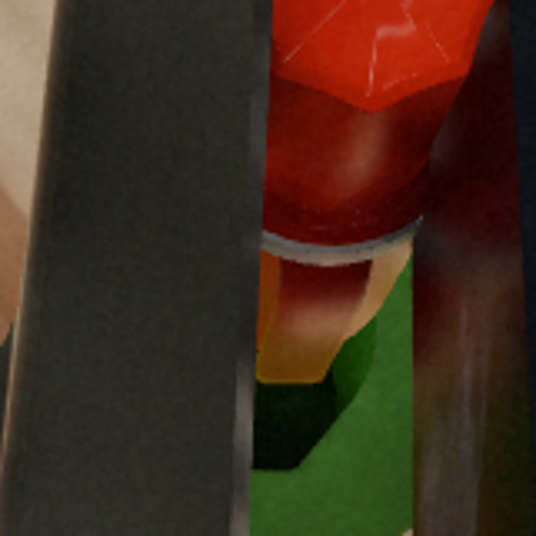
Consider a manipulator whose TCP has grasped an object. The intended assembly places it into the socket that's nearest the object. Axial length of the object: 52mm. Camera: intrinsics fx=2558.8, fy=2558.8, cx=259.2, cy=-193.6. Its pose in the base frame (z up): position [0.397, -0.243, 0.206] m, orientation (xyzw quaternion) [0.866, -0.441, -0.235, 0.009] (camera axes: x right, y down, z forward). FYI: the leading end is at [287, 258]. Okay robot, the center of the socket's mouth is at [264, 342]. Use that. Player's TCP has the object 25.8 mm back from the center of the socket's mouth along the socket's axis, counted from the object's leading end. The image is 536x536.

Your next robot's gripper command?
It's lined up and straight, so push it straight in.
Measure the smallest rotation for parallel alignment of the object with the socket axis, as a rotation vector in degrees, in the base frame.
[-1, 2, 1]
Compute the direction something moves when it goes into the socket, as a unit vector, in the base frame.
[-0.68, 0.00, -0.73]
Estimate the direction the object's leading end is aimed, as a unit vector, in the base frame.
[-0.66, 0.01, -0.75]
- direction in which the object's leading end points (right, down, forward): [-0.04, 0.33, 0.94]
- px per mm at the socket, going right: 16.5
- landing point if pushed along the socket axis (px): [262, 339]
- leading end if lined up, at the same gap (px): [289, 262]
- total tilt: 2°
